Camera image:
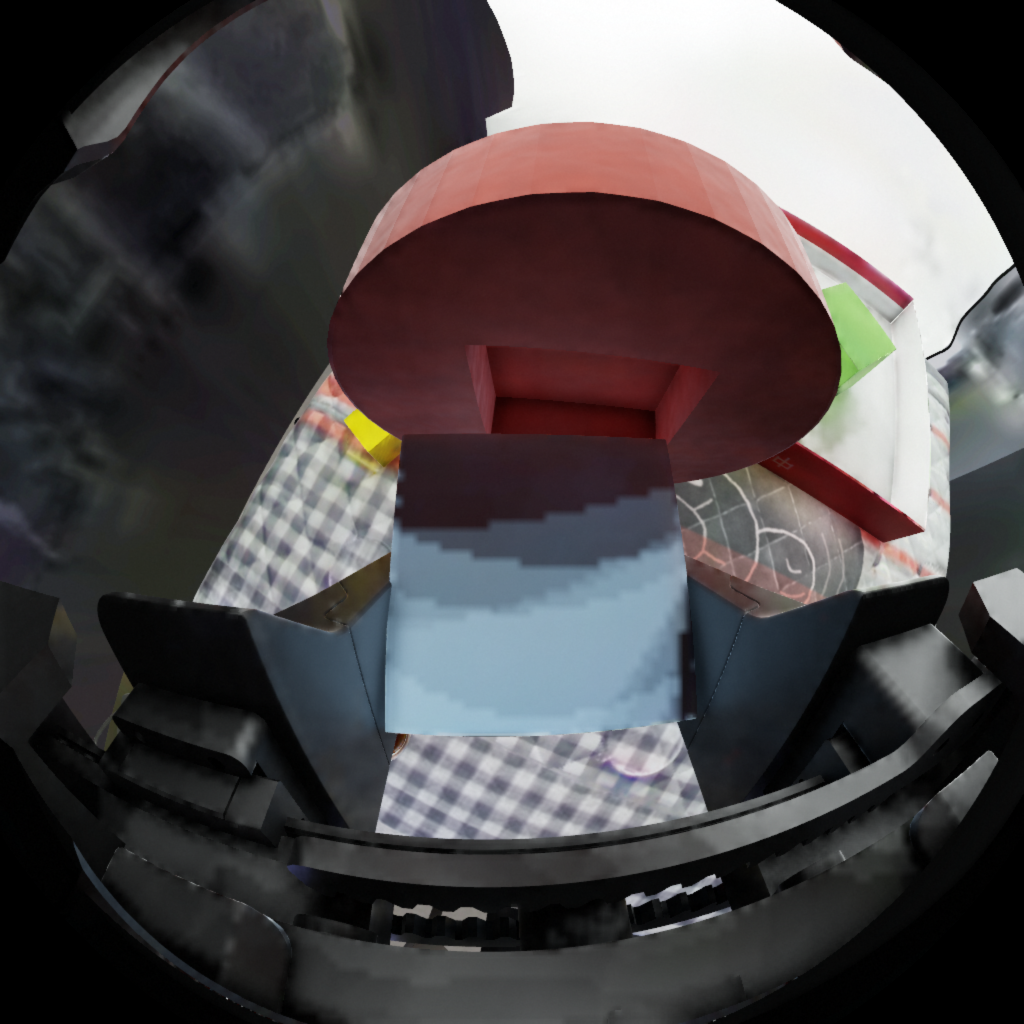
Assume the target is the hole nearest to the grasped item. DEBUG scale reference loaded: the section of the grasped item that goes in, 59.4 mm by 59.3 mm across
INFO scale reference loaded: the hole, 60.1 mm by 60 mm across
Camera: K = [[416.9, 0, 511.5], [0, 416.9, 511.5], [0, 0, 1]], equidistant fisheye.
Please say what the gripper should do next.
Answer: Tilt the grasped item's rear end 7 deg to the left and 7 deg away from the viewer, pivoting on its leading end. Turn it 5 deg anticlockwise, as seen from its rear end. Move the grasped item 14 mm to the right and 4 mm toward the viewer. Then slide it straight in.

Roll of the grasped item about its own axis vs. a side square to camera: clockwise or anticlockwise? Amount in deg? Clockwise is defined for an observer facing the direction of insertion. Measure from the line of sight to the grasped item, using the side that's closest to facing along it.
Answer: 5 deg clockwise
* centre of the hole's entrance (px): (582, 413)
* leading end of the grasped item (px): (527, 488)
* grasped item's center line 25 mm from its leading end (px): (530, 577)
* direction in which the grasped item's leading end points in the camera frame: [-0.01, -0.94, 0.34]
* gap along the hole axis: 22 mm
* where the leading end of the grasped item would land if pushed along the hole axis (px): (534, 415)
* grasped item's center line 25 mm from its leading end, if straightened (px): (518, 578)
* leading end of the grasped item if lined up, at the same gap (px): (578, 488)
